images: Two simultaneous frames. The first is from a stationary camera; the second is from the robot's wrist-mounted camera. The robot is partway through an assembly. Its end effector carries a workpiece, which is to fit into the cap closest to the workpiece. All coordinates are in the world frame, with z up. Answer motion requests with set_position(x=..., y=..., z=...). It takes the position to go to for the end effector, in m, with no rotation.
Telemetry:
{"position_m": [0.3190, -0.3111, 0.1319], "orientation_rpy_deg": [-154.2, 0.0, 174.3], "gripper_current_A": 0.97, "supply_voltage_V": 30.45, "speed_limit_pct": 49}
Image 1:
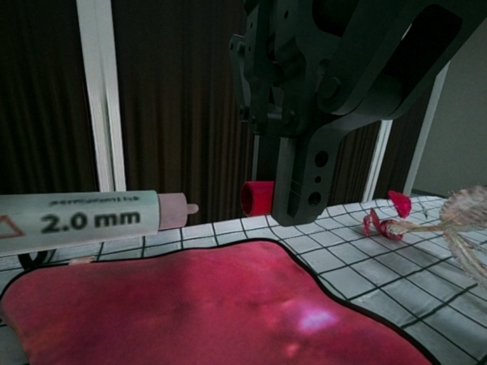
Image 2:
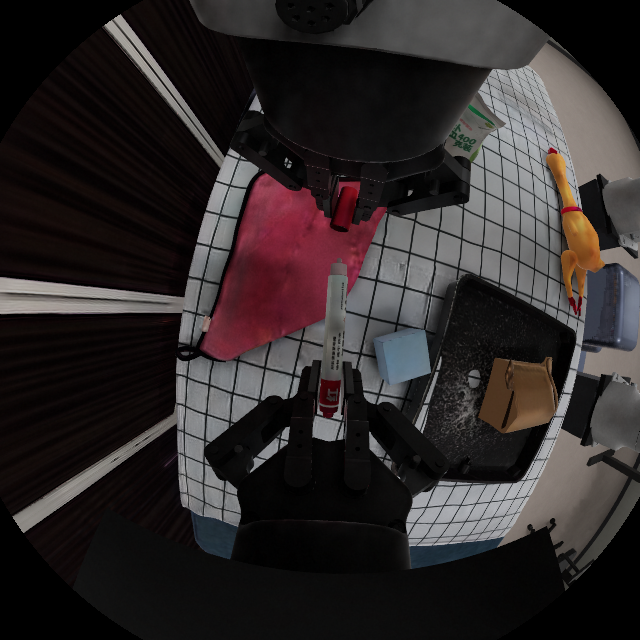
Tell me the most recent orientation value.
[-154.2, 0.0, 174.3]
